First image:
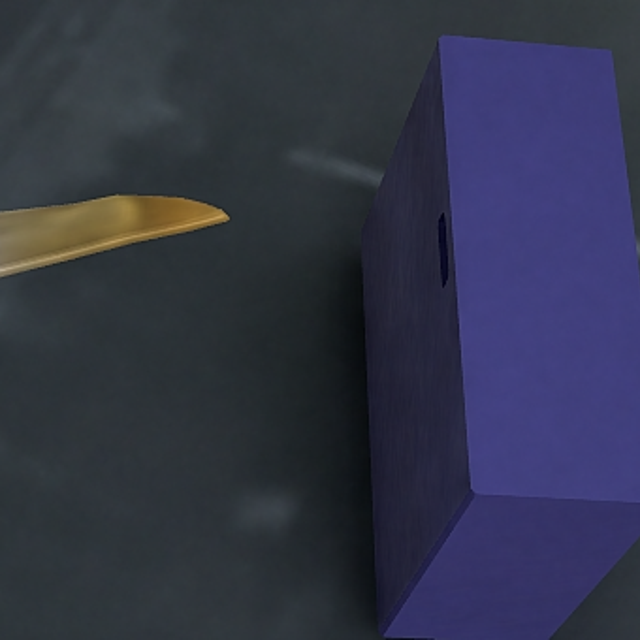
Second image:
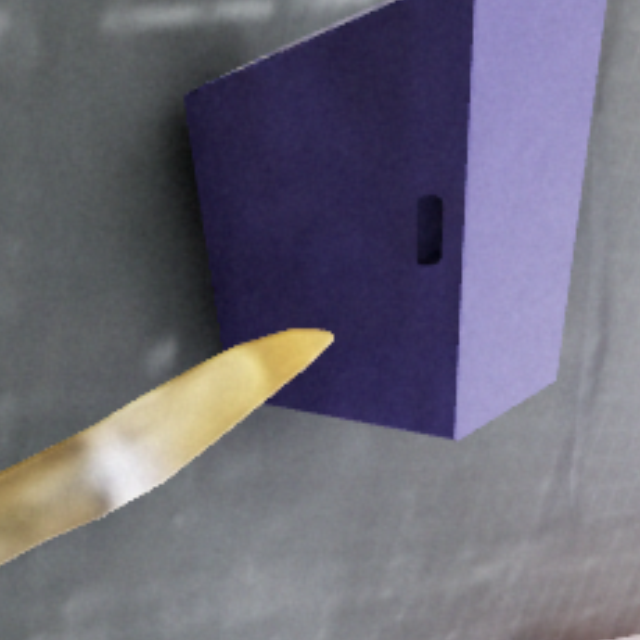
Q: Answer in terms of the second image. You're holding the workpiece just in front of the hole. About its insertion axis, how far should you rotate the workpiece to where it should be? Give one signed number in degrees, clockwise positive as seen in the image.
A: +21°
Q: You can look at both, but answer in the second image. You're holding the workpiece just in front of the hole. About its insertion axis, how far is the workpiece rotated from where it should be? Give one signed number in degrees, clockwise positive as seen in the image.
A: -21°
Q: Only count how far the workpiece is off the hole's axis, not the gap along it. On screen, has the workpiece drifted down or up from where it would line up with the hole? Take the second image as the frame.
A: Down
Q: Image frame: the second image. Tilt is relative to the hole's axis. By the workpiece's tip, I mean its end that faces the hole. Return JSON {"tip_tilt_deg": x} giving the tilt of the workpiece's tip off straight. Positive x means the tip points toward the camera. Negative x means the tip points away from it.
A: {"tip_tilt_deg": 10}
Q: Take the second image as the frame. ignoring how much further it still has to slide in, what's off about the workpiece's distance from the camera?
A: it's too close
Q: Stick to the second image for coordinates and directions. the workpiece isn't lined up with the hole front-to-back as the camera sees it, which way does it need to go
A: back, away from the camera
